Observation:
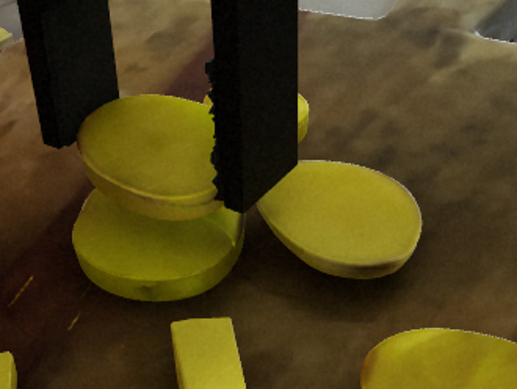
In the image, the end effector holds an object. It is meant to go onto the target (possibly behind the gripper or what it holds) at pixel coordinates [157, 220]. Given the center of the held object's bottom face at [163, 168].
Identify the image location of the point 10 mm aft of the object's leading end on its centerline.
[158, 142]
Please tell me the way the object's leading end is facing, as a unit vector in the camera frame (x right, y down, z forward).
[0.19, 0.68, 0.71]
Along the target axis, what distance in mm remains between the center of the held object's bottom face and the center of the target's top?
16 mm
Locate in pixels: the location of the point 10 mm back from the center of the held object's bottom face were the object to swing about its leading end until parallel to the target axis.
[160, 141]
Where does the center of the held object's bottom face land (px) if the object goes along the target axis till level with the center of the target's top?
[167, 211]
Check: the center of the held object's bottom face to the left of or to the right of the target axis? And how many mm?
right, 4 mm
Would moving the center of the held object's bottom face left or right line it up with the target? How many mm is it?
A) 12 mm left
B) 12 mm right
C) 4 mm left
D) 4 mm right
C
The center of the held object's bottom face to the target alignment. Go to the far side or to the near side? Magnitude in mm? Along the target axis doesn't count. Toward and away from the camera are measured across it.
near side, 4 mm
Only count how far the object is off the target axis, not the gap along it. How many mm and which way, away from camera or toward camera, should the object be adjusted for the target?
4 mm toward the camera.
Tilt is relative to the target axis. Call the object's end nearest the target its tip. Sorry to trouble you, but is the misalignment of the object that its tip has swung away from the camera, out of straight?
Yes
